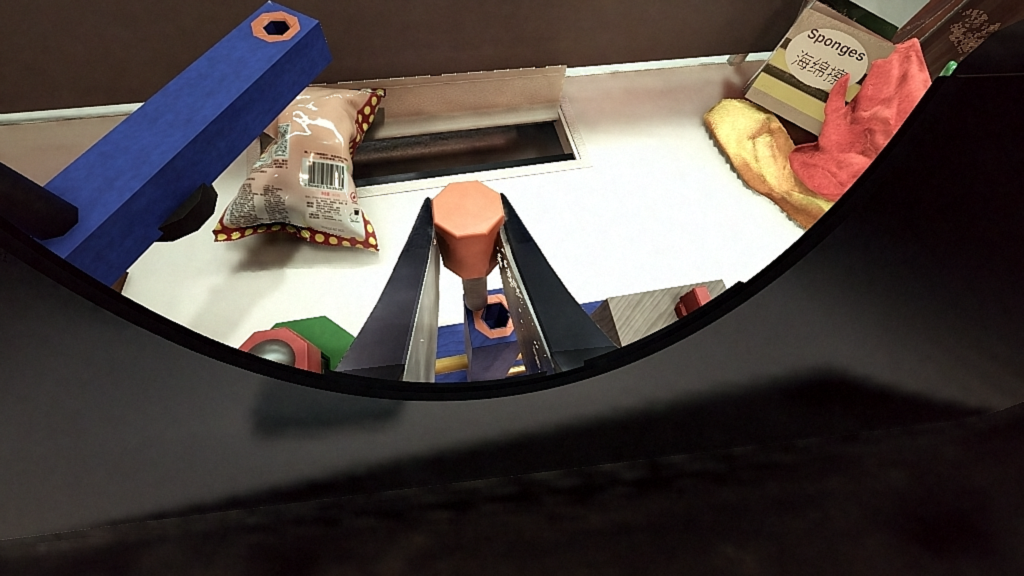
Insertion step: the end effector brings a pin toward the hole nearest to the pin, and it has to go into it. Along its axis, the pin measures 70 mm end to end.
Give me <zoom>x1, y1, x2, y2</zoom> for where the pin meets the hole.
<zoom>390, 230, 520, 360</zoom>
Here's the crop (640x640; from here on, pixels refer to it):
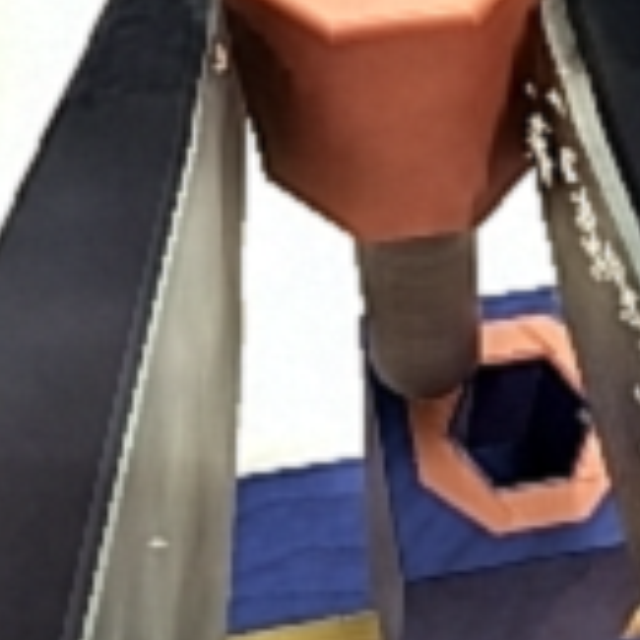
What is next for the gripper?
Tilt the pin's upper end 4 degrees right and 4 degrees towards the camera, pivoting on its leading end. Shift the pin 9.1 mm right and 3.4 mm towards the camera. Then guide it straight in.
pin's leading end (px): (428, 369)
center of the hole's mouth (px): (521, 421)
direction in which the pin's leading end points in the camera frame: [-0.05, 0.44, 0.90]
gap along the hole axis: 0.7 mm
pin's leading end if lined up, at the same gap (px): (521, 418)
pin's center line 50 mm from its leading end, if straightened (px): (444, 120)
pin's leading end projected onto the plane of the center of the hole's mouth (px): (427, 372)
